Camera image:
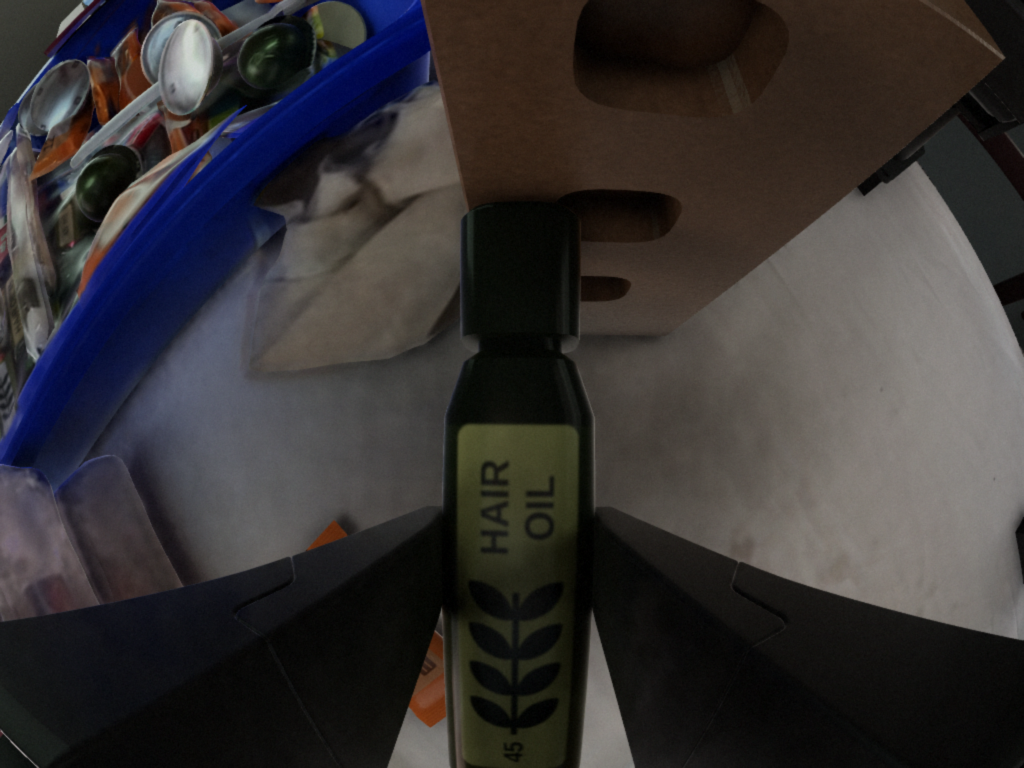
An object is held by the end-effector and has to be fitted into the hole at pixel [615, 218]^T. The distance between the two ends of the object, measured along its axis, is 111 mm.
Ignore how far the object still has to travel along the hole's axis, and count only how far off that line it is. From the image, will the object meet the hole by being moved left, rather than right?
No

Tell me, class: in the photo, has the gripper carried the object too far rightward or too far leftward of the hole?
It has carried it too far leftward.
